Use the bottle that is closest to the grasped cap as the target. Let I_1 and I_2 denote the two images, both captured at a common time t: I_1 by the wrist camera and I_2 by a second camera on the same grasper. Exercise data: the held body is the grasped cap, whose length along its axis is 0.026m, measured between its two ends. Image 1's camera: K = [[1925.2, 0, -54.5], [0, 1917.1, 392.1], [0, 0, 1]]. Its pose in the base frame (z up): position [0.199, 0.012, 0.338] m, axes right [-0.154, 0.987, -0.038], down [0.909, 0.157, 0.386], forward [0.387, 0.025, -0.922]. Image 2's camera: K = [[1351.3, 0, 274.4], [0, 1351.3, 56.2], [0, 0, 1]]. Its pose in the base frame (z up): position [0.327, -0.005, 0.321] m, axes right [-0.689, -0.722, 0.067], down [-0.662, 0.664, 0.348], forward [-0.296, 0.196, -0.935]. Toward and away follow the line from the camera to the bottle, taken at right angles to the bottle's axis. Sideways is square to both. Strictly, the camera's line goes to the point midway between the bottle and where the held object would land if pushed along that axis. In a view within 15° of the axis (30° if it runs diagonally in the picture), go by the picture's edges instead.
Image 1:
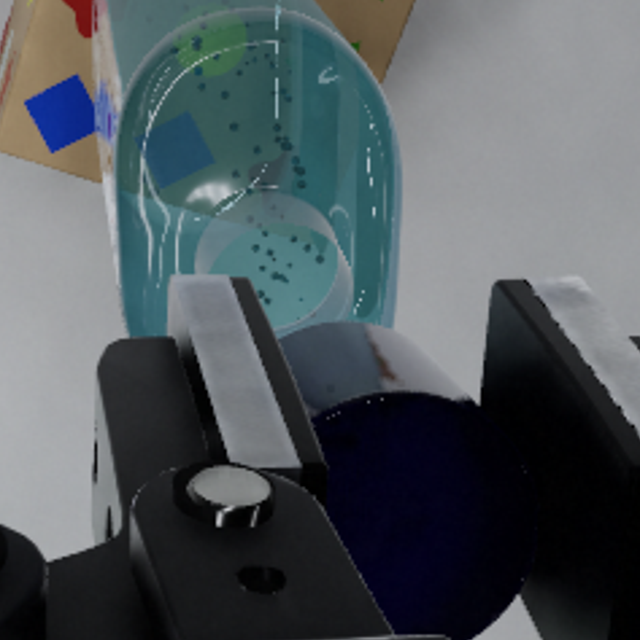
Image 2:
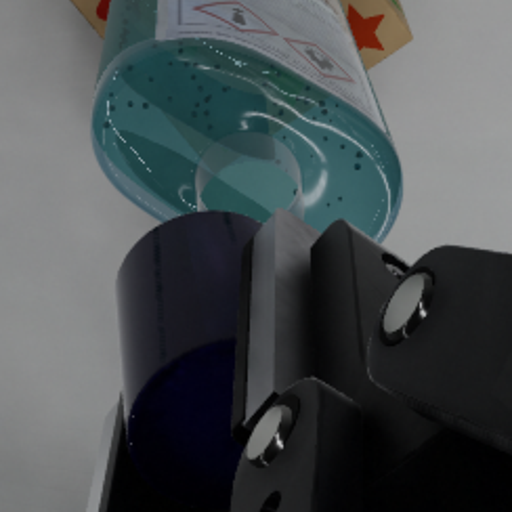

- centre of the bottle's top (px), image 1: (270, 262)
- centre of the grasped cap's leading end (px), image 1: (338, 438)
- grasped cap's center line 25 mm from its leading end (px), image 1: (391, 527)
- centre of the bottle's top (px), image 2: (246, 181)
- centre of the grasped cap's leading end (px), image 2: (205, 286)
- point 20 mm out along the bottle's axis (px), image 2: (253, 247)
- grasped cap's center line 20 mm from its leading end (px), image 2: (227, 391)
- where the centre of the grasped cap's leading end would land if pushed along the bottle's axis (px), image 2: (201, 174)
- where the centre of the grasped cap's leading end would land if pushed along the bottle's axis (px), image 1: (293, 315)
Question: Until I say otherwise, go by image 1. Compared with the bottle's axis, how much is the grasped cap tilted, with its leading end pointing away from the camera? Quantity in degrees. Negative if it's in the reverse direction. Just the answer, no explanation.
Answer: 7
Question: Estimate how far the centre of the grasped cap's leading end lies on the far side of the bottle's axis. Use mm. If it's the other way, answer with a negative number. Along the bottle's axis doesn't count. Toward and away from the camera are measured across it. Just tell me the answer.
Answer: 6.6
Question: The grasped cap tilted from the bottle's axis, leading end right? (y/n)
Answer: no
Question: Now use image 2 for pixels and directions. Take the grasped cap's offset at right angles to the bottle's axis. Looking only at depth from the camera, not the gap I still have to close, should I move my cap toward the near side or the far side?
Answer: Toward the far side.
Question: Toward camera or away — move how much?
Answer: 1.7 mm away from the camera.
